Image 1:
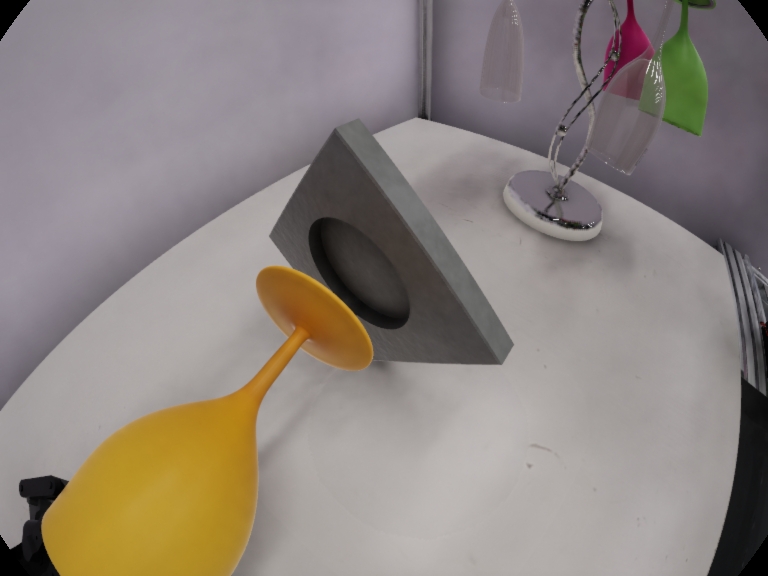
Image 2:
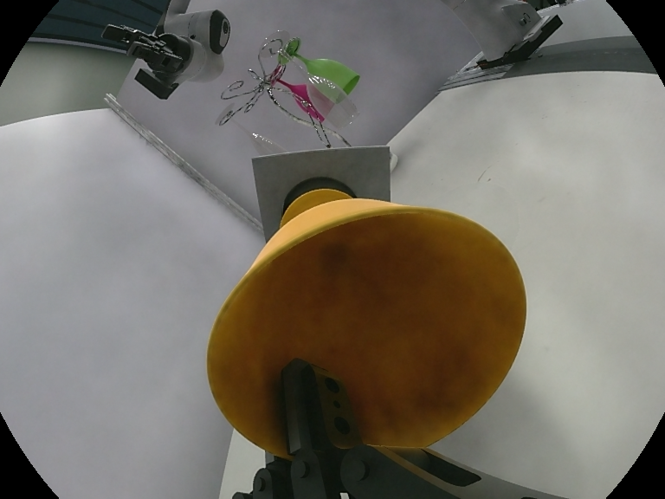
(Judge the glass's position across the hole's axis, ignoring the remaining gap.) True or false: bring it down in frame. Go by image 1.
False

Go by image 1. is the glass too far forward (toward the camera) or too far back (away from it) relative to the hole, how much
too far back, 5.0 mm

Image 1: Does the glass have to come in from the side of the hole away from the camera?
Yes

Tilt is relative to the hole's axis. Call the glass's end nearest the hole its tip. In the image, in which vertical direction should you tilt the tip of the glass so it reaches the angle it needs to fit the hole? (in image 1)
Down

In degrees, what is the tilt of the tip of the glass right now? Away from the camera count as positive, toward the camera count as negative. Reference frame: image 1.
+9.4°

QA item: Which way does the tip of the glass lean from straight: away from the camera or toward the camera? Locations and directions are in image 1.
The tip leans 9.4° away from the camera.
